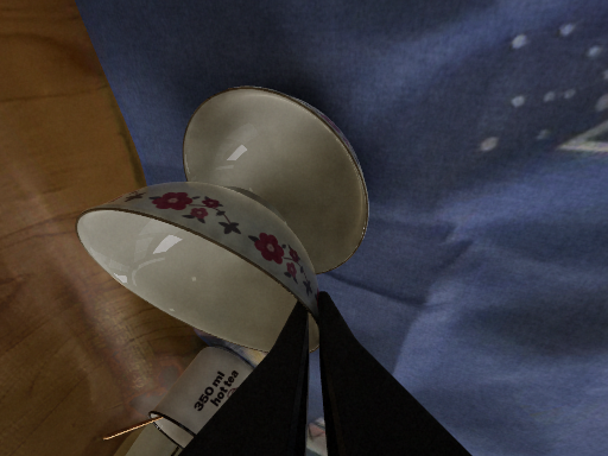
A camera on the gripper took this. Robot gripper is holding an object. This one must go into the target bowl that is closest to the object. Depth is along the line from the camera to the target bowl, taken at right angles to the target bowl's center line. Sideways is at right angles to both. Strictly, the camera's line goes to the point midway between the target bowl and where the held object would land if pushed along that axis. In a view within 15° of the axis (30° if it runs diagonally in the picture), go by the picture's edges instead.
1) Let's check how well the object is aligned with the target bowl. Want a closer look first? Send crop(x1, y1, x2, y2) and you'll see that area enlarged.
crop(120, 40, 440, 360)
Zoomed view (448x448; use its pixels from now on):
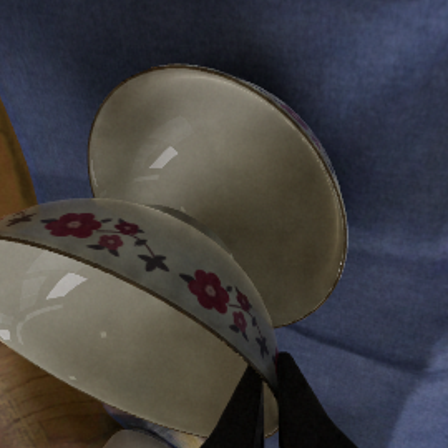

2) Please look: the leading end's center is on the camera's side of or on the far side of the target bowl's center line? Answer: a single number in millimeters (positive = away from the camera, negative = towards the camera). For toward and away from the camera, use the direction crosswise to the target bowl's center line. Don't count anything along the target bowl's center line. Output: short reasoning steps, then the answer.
Leading end at (176, 251), target bowl at (205, 219)
Gap along the axis ≈ 13.0 mm
Pushed straight in, it lands at (198, 229)
Its miss has a component of 11.6 px away from the camera
Scale that way ≈ 2.21 px/mm
Offset = 11.6 / 2.21 = 5.2 mm
So: 5.2

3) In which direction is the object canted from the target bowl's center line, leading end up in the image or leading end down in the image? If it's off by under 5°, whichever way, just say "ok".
Up

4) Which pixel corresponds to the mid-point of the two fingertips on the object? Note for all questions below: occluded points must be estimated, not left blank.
(269, 375)

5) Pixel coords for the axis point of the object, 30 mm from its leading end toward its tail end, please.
(127, 334)

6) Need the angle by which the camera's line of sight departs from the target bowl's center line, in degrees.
44°

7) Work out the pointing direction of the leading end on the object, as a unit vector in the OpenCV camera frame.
[0.33, -0.75, 0.57]

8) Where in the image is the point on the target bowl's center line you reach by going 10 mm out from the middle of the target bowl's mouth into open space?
(188, 235)

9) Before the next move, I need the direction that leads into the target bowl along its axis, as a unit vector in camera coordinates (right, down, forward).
[0.42, -0.56, 0.72]

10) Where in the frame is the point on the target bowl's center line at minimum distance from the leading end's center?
(183, 241)
